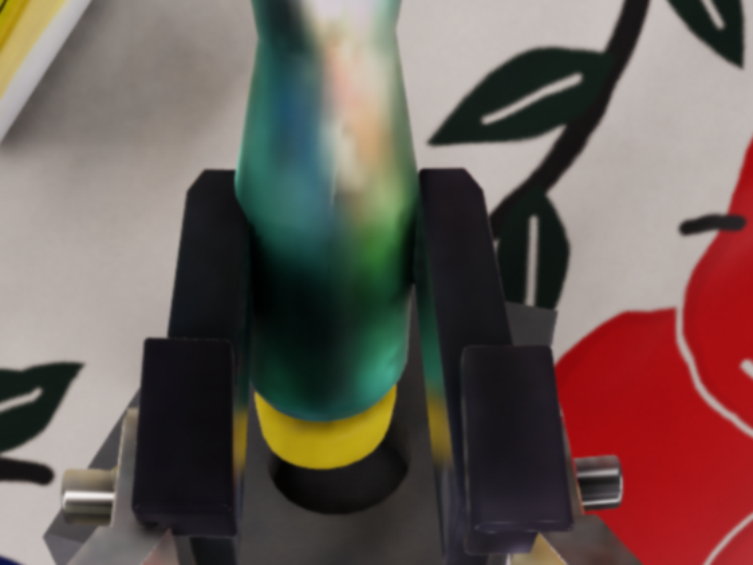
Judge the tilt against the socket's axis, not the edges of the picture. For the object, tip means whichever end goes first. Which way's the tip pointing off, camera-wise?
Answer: Toward the camera.

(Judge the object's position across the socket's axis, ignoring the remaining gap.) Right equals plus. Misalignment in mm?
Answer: -2 mm

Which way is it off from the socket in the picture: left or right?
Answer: Left

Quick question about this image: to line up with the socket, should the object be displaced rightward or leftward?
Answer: It should be displaced rightward.

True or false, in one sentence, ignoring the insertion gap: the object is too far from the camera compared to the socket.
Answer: False, it is not too far from the camera.
